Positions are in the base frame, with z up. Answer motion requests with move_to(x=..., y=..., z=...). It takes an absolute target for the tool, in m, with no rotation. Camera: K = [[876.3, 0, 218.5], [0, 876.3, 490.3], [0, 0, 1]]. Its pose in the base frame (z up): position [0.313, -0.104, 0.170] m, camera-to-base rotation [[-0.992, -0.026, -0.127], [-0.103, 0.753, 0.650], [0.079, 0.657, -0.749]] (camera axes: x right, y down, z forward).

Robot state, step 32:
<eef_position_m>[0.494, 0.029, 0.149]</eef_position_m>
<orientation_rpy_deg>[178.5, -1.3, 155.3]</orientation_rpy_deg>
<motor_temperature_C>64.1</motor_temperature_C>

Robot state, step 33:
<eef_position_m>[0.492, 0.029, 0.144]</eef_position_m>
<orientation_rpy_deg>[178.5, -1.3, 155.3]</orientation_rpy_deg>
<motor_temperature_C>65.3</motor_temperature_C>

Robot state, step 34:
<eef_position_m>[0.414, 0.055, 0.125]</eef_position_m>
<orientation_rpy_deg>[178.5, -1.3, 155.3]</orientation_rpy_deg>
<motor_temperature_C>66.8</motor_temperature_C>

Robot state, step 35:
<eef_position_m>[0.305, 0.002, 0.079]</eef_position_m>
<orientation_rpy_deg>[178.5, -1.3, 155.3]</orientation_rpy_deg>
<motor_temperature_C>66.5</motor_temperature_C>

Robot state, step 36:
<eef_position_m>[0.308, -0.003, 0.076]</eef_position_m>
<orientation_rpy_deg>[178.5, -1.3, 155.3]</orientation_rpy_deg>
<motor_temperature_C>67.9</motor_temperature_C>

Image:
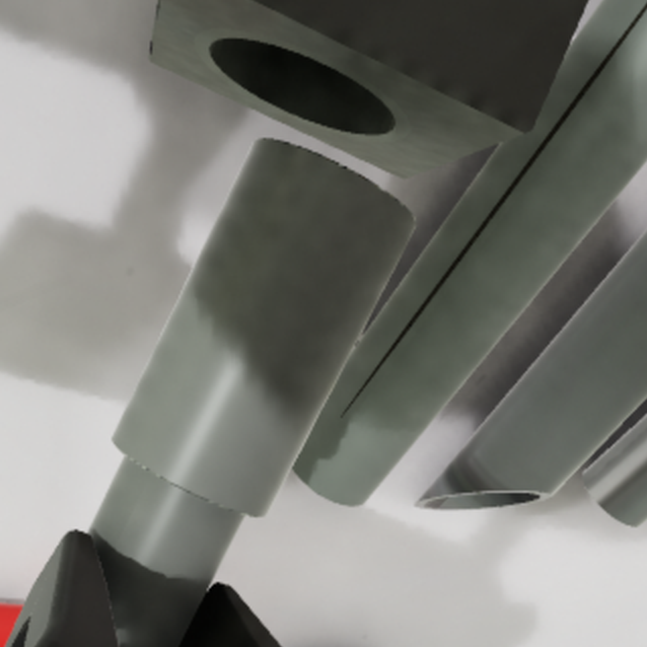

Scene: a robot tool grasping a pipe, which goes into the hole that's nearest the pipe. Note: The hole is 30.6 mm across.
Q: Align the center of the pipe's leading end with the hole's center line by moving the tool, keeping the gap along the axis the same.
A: move_to(x=0.316, y=0.000, z=0.065)
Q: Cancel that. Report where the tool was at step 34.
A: [0.414, 0.055, 0.125]
